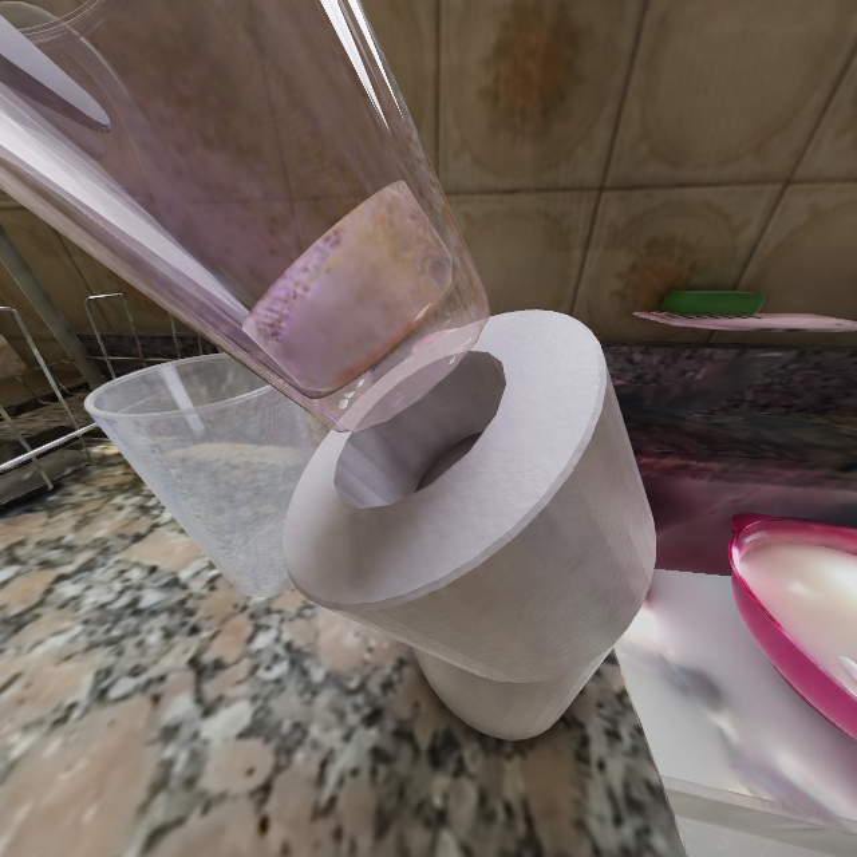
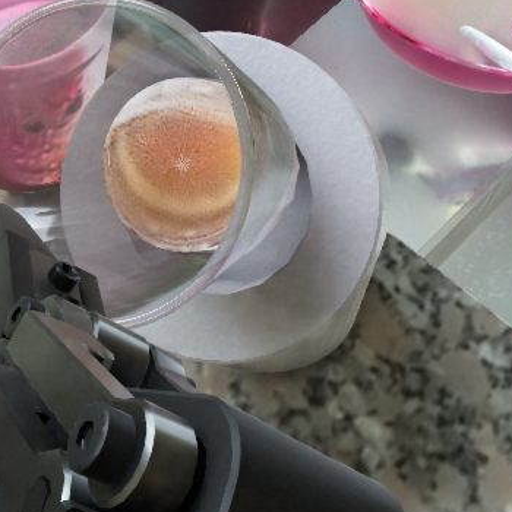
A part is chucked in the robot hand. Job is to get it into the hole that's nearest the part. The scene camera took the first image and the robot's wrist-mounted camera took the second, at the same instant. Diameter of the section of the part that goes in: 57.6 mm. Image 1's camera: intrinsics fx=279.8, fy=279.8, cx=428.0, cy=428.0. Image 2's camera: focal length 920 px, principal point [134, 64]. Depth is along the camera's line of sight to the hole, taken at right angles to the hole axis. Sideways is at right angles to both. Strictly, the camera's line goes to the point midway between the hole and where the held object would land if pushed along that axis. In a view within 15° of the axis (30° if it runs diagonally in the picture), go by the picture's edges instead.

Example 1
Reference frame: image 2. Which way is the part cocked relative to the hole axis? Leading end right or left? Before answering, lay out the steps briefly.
Leading end at [212, 165]
50 mm back along its center line: [157, 162]
If it were straight, that would be at [165, 160]
The difference has a component of 8.6 px left
At about 4.09 px/mm, that's 8.6 / 4.09 = 2.1 mm
Its tail end leans asin(2.1 / 50) = 2° that way, so its leading end points right
=> Right

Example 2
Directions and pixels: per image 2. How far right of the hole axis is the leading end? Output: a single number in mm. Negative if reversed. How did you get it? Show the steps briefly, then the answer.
Leading end at [212, 165], hole at [212, 193]
Gap along the axis ≈ 12.7 mm
Pushed straight in, it lands at [222, 166]
Its miss has a component of 10.1 px right
Scale that way ≈ 3.28 px/mm
Offset = 10.1 / 3.28 = 3.1 mm
=> 3.1

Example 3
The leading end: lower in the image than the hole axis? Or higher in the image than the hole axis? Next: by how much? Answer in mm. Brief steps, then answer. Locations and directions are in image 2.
Leading end at [212, 165], hole at [212, 193]
Gap along the axis ≈ 12.7 mm
Pushed straight in, it lands at [222, 166]
Its miss has a component of 27.6 px up in the image
Scale that way ≈ 3.37 px/mm
Offset = 27.6 / 3.37 = 8.2 mm
=> 8.2 mm higher
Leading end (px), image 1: [408, 365]
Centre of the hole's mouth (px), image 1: [410, 417]
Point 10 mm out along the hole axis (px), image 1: [389, 392]
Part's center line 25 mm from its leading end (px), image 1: [338, 280]
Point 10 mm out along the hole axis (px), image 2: [204, 193]
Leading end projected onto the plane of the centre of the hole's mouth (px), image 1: [434, 399]

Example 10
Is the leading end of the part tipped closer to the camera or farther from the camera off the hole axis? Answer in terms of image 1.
Closer
